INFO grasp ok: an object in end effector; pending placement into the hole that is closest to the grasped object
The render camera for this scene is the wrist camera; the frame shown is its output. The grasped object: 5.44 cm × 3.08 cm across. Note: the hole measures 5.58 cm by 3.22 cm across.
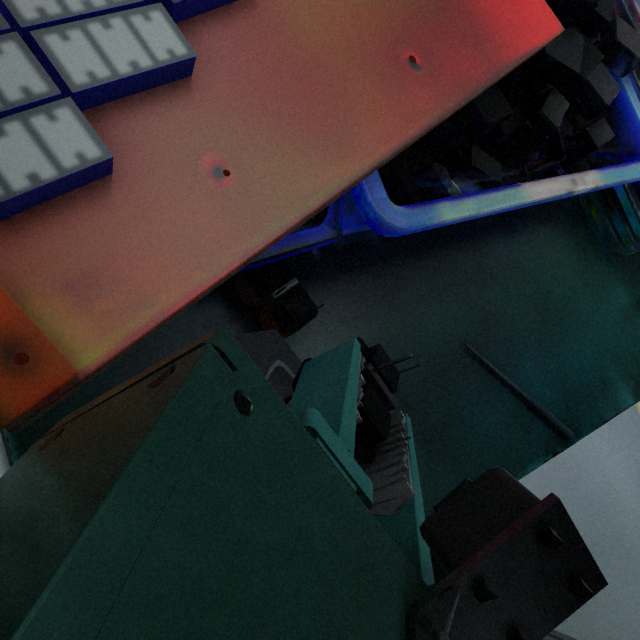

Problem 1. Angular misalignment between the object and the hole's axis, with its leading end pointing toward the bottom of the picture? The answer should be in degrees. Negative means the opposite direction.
-1
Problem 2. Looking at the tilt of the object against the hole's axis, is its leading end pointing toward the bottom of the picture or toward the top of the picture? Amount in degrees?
up, 1 degree
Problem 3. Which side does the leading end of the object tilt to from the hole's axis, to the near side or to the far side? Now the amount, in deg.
far side, 1 degree
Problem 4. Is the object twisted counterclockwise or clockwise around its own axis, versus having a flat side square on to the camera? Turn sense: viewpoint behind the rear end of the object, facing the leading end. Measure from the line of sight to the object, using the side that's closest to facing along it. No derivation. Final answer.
counterclockwise
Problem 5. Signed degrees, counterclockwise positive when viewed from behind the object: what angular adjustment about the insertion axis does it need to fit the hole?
+2
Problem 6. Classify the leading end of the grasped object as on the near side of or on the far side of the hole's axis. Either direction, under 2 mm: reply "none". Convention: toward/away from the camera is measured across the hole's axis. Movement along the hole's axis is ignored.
near side
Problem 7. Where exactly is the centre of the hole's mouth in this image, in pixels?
[280, 420]
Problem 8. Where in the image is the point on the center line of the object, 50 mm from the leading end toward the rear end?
[409, 378]
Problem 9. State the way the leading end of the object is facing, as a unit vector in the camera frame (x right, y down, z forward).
[-0.79, 0.38, 0.48]
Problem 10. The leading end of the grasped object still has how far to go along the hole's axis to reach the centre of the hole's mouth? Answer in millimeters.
17.2 mm
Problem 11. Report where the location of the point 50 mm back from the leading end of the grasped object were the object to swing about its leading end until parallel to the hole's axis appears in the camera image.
[410, 376]
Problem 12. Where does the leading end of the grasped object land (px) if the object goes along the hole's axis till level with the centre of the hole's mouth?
[277, 425]
